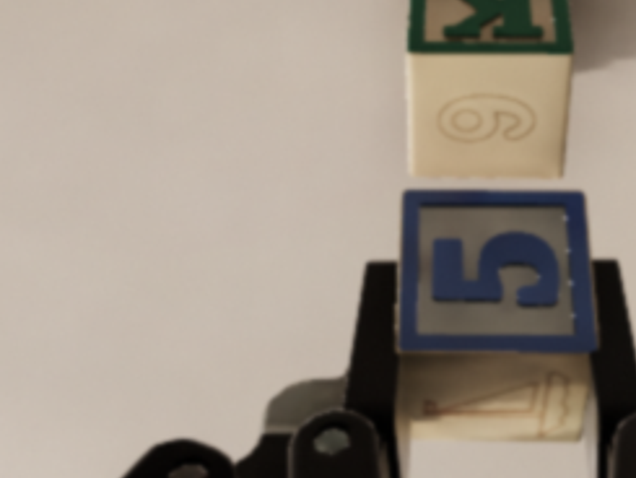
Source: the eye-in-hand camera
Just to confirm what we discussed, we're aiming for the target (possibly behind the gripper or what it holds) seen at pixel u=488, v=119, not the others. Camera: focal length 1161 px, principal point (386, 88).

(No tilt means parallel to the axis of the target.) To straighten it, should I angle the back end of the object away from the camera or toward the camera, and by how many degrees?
Toward the camera, 10 degrees
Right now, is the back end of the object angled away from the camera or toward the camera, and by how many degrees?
Away from the camera, 10 degrees
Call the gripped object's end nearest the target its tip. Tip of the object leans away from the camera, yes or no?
No
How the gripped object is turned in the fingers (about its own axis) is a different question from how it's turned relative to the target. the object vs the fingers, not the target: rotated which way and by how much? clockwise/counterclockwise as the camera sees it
clockwise, 2°
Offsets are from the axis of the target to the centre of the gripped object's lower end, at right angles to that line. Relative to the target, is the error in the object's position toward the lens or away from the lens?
Away from the lens
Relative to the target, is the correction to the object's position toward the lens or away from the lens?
Toward the lens
